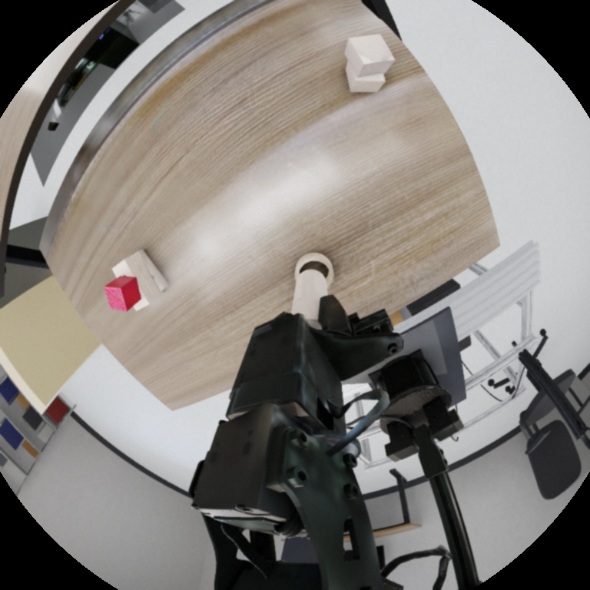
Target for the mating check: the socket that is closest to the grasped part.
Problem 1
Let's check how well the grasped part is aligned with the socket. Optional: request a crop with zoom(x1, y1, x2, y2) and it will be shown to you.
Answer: zoom(250, 250, 360, 360)
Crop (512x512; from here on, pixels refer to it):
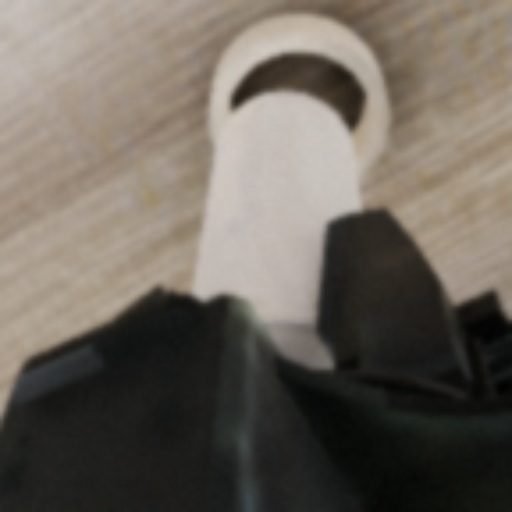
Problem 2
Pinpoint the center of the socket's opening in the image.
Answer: [299, 120]
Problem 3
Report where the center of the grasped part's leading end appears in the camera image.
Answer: [284, 155]
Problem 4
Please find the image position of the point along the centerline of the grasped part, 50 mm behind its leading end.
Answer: [283, 267]
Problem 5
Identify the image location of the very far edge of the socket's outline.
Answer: [302, 186]
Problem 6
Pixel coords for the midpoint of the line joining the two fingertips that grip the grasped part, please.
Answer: [284, 309]
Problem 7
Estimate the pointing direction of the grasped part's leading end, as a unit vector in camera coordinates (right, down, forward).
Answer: [0.07, -0.43, 0.90]
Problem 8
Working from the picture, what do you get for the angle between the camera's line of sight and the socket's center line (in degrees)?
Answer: 21.6°
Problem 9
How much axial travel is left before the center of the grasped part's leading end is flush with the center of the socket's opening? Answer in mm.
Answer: 15 mm
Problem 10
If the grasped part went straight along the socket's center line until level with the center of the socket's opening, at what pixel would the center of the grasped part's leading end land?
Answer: [284, 130]
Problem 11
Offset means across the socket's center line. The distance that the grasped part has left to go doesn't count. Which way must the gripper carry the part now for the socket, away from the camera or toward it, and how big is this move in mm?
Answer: Toward the camera, 2 mm.
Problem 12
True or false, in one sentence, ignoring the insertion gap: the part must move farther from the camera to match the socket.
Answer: False, it must not move farther from the camera.
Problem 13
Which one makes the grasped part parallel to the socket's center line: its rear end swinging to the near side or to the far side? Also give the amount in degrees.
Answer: far side, 0.9°
